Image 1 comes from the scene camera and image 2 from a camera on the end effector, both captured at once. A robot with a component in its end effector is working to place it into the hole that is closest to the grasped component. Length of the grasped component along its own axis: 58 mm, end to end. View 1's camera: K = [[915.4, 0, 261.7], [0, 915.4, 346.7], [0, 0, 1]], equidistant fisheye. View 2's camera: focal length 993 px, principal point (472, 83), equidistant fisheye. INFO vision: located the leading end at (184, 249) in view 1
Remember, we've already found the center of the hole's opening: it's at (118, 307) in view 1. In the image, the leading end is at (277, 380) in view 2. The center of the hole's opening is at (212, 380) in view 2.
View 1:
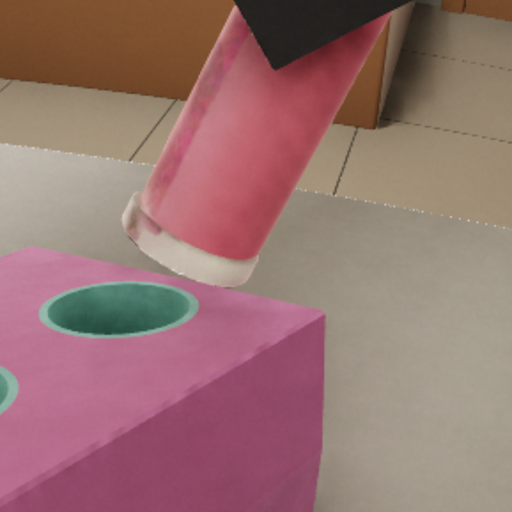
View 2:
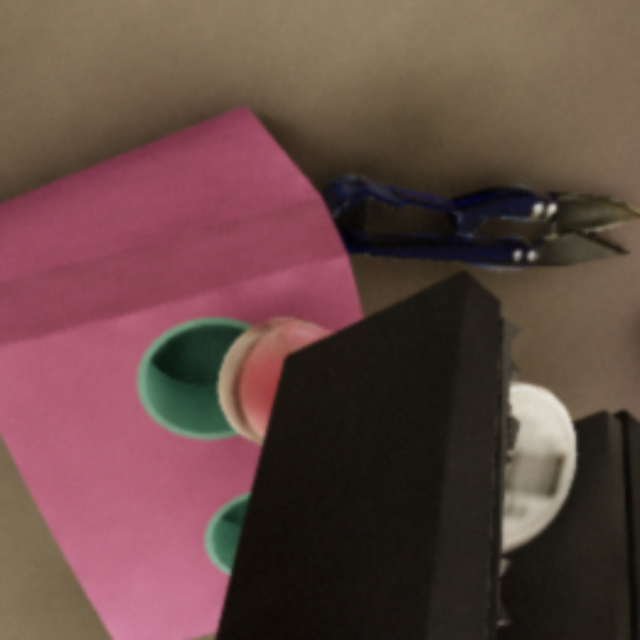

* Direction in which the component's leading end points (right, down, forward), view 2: [-0.62, 0.06, 0.78]
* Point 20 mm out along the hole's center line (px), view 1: (110, 184)
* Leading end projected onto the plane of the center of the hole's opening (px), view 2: (268, 346)
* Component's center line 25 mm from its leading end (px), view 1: (259, 102)

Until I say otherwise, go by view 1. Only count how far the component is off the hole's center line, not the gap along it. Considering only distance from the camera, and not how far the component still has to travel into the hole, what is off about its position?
It is too close to the camera

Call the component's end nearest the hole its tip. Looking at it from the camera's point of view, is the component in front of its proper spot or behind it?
front

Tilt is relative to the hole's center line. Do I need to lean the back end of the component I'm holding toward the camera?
No.

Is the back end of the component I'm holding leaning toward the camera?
Yes.
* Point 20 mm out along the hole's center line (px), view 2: (223, 451)
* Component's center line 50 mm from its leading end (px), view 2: (472, 458)
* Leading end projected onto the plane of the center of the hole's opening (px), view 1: (186, 314)

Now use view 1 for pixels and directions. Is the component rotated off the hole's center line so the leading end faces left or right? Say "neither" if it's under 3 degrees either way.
Left

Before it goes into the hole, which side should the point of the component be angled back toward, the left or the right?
It should be angled back toward the right.
